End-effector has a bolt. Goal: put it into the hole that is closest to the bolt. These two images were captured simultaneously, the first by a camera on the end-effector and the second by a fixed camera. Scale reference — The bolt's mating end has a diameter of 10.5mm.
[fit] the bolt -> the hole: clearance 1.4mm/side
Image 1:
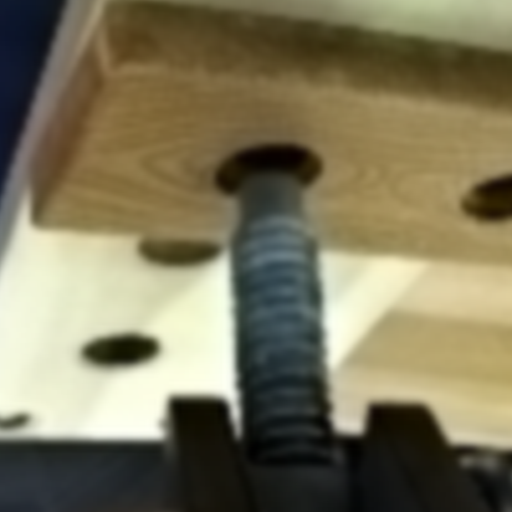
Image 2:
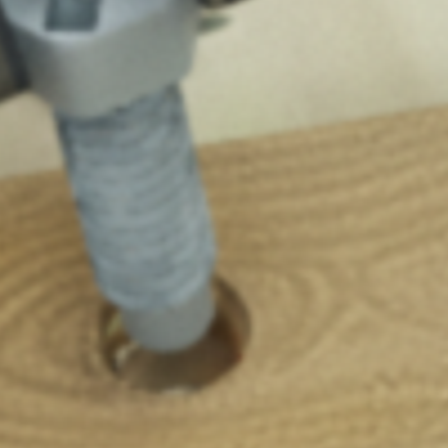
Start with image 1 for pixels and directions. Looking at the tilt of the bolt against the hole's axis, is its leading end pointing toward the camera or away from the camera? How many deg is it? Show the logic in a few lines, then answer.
Leading end at (269, 187)
30 mm back along its center line: (283, 399)
If it were straight, that would be at (299, 405)
The difference has a component of 7.4 px toward the camera
At about 2.98 px/mm, that's 7.4 / 2.98 = 2.5 mm
Its rear end leans asin(2.5 / 30) = 5° that way, so its leading end points away from the camera
=> away, 5°
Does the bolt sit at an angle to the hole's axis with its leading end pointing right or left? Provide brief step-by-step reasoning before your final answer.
Leading end at (269, 187)
30 mm back along its center line: (283, 399)
If it were straight, that would be at (299, 405)
The difference has a component of 14.1 px left
At about 8.4 px/mm, that's 14.1 / 8.4 = 1.7 mm
Its rear end leans asin(1.7 / 30) = 3° that way, so its leading end points right
=> right
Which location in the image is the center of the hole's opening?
(268, 172)
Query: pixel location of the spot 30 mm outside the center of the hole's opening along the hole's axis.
(297, 389)
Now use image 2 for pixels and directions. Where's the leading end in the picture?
(168, 316)
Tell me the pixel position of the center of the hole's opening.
(171, 329)
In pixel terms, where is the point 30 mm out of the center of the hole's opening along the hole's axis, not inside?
(156, 139)
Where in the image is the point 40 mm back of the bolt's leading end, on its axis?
(103, 46)
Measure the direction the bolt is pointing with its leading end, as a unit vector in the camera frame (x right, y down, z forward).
[0.22, 0.55, 0.81]
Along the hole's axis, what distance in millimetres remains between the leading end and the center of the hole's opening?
2.2 mm
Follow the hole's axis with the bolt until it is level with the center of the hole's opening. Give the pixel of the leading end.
(169, 329)
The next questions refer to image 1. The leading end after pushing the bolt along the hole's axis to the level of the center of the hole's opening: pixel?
(267, 172)
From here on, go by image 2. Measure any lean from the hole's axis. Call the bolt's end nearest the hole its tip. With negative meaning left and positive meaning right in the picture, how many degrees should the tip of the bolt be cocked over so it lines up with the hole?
-5°
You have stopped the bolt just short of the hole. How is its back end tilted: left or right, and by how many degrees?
Left, 5°
